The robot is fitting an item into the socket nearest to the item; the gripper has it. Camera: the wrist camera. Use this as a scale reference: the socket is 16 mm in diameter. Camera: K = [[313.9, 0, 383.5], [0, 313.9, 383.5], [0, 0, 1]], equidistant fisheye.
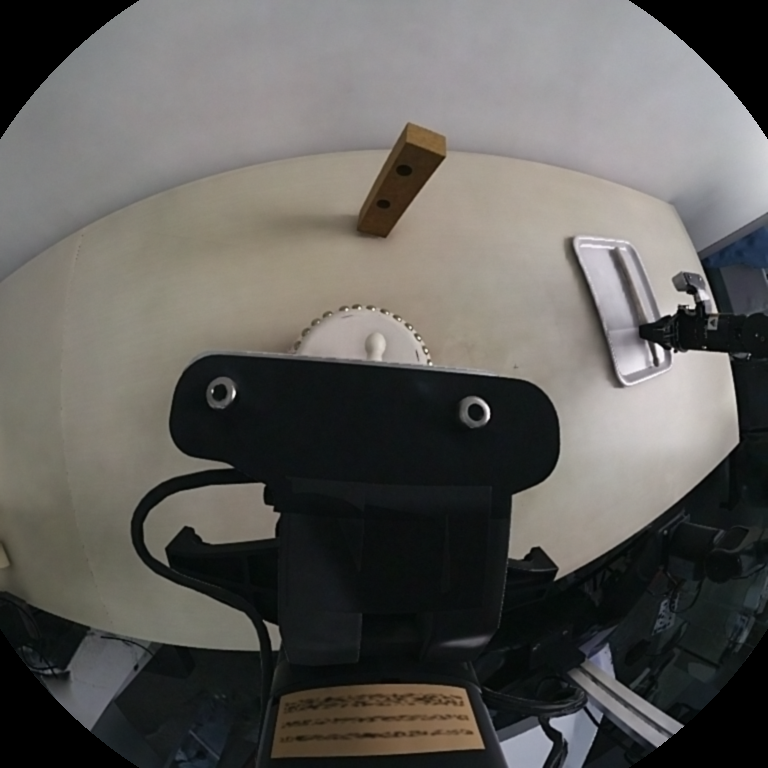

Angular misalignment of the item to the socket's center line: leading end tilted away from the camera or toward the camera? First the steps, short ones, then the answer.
If it were straight, the item would be seen about 72° from end-on
It's seen about 60° from end-on
Its rear end leans 72 - 60 = 12° toward the camera, so its leading end points away from the camera
=> away
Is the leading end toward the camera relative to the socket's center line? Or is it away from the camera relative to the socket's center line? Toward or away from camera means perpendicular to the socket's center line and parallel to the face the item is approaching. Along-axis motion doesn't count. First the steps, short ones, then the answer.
Leading end at (375,333), socket at (404,170)
Gap along the axis ≈ 178.5 mm
Pushed straight in, it lands at (394,165)
Its miss has a component of 4.3 px toward the camera
Scale that way ≈ 0.7 px/mm
Offset = 4.3 / 0.7 = 6.1 mm
=> toward
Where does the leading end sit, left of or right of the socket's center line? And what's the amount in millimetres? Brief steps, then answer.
Leading end at (375,333), socket at (404,170)
Gap along the axis ≈ 178.5 mm
Pushed straight in, it lands at (394,165)
Its miss has a component of 10.3 px left
Scale that way ≈ 1.02 px/mm
Offset = 10.3 / 1.02 = 10.1 mm
=> left, 10.1 mm
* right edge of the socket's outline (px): (412,171)
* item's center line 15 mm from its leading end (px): (374,351)
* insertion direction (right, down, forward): [0.09, -0.98, 0.15]
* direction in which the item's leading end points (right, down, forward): [0.06, -0.93, 0.35]
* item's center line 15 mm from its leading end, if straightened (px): (373,353)
